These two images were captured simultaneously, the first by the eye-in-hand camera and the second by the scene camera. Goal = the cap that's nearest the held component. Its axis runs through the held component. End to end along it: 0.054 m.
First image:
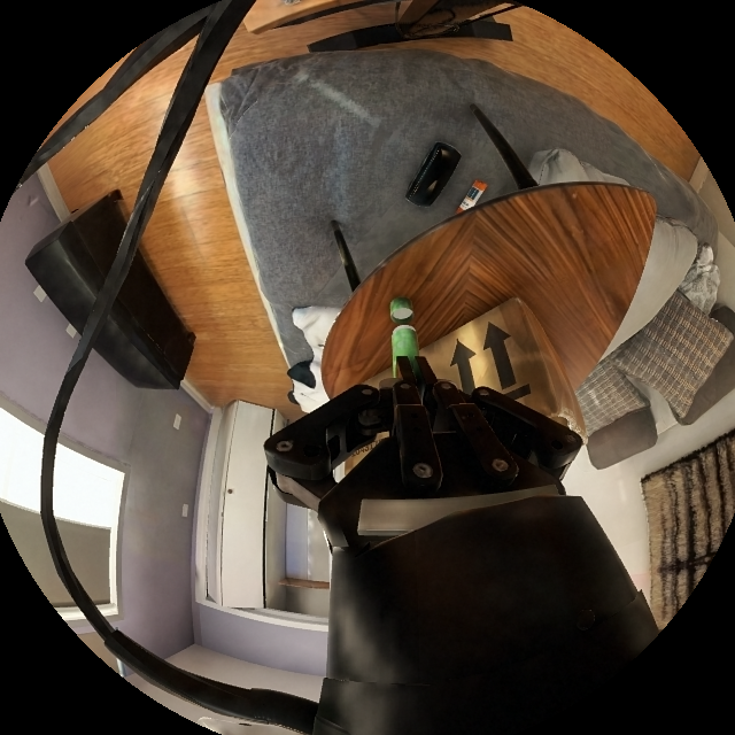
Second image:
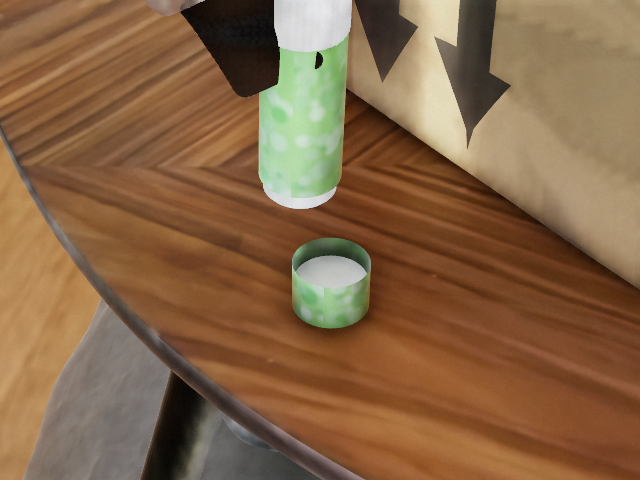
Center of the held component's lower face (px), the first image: (404, 331)
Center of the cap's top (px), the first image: (402, 312)
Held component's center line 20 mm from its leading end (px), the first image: (406, 354)
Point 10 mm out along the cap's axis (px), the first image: (403, 321)
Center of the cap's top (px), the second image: (331, 277)
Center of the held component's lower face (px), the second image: (299, 188)
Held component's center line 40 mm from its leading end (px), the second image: (302, 36)
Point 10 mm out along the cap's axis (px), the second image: (332, 244)
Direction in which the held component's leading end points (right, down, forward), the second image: [-0.02, 0.76, 0.65]
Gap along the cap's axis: 26.5 mm
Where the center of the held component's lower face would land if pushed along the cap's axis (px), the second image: (299, 278)
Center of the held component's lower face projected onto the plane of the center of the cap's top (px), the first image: (401, 305)

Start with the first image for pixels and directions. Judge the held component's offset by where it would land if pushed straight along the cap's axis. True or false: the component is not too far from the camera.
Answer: True

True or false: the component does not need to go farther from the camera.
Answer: False
